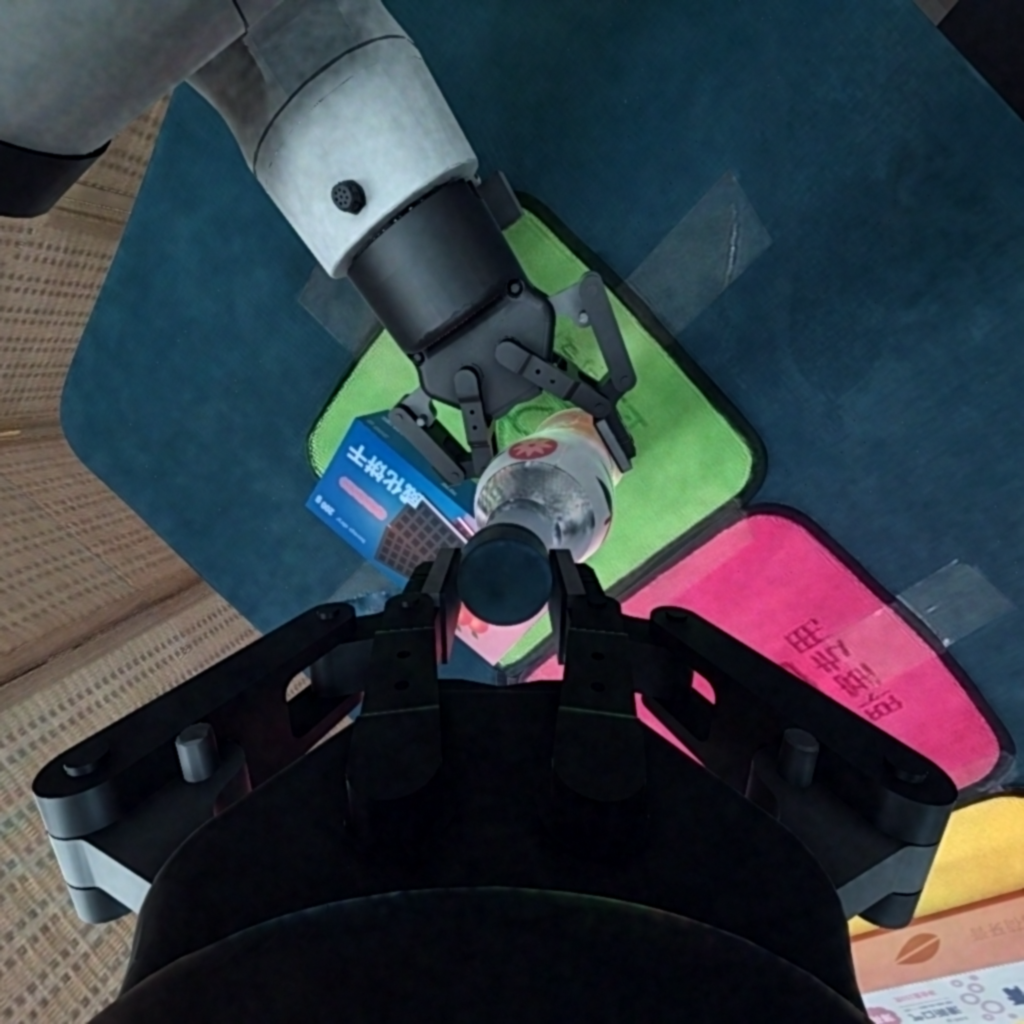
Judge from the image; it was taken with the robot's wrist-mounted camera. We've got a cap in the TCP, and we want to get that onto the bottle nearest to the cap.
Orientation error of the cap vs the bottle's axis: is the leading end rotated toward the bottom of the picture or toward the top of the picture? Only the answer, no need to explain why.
down
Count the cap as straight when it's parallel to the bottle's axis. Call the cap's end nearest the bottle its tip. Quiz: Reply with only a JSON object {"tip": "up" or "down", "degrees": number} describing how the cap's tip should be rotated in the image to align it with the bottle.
{"tip": "up", "degrees": 3}
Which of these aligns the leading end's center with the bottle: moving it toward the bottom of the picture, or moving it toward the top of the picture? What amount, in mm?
up, 1.5 mm
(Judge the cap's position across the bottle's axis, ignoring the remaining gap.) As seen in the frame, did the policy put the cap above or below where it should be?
Below
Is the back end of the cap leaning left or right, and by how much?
Right, 16°
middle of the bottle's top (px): (509, 555)
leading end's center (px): (505, 564)
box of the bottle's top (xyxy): [475, 520, 545, 589]
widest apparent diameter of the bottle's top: 74 px
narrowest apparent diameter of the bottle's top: 65 px
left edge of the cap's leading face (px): (460, 564)
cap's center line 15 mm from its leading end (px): (504, 582)
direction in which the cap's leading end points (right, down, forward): [0.00, -0.26, 0.97]
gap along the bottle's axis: 4.9 mm
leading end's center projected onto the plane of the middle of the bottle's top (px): (508, 559)
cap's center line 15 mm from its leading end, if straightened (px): (492, 583)
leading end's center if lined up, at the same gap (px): (505, 560)
